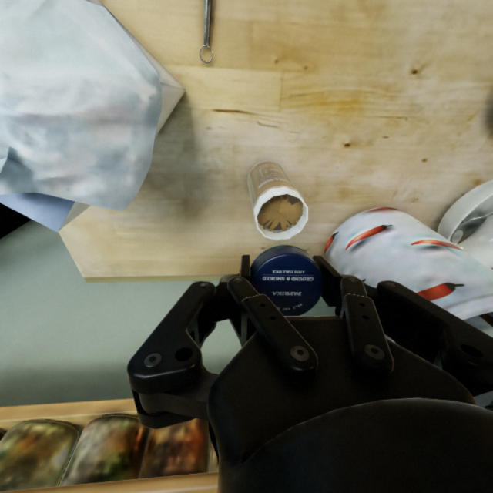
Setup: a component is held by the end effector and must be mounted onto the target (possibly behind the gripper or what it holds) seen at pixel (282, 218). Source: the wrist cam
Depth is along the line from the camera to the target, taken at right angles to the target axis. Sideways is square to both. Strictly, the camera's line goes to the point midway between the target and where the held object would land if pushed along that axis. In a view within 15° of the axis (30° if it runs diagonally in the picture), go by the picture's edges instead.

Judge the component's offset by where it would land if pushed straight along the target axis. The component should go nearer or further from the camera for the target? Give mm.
Nearer, 22.8 mm.

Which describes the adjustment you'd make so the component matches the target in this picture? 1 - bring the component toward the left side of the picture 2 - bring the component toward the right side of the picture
2

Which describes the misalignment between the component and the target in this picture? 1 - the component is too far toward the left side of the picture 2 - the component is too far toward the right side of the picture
1

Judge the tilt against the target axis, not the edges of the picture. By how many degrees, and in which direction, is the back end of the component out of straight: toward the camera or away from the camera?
16°, toward the camera

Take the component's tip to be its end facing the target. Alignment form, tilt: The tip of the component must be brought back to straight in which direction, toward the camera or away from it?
The tip must be brought back 16° toward the camera.
